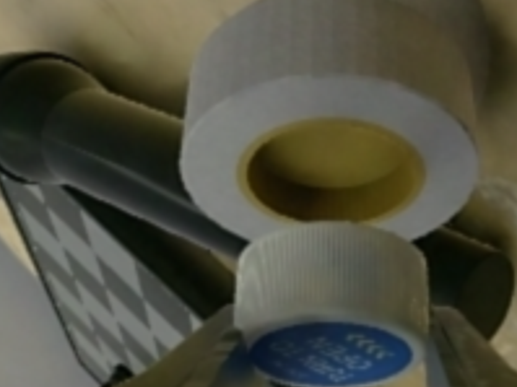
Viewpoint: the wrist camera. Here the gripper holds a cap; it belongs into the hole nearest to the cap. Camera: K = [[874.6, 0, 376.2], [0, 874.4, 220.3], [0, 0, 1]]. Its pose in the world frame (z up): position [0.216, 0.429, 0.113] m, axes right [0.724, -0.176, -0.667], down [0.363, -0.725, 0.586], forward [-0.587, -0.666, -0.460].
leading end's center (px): (332,268)
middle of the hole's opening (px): (331,178)
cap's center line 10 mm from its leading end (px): (331,325)
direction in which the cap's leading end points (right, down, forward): [-0.01, -0.85, 0.53]
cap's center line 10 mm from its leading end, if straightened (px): (333,324)
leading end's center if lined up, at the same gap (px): (331,295)
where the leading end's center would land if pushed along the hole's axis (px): (332,148)

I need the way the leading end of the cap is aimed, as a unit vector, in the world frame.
[-0.63, 0.26, -0.73]

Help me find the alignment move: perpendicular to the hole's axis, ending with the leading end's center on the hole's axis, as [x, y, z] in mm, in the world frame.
[-3.0, -8.5, -0.1]

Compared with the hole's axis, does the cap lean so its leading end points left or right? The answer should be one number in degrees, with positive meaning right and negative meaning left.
1

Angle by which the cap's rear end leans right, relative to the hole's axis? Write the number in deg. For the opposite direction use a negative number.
-1

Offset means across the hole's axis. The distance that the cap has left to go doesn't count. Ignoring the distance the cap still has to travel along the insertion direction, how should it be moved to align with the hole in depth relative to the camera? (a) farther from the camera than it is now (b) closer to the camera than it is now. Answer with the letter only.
a

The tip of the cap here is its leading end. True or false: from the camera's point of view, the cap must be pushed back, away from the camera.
True
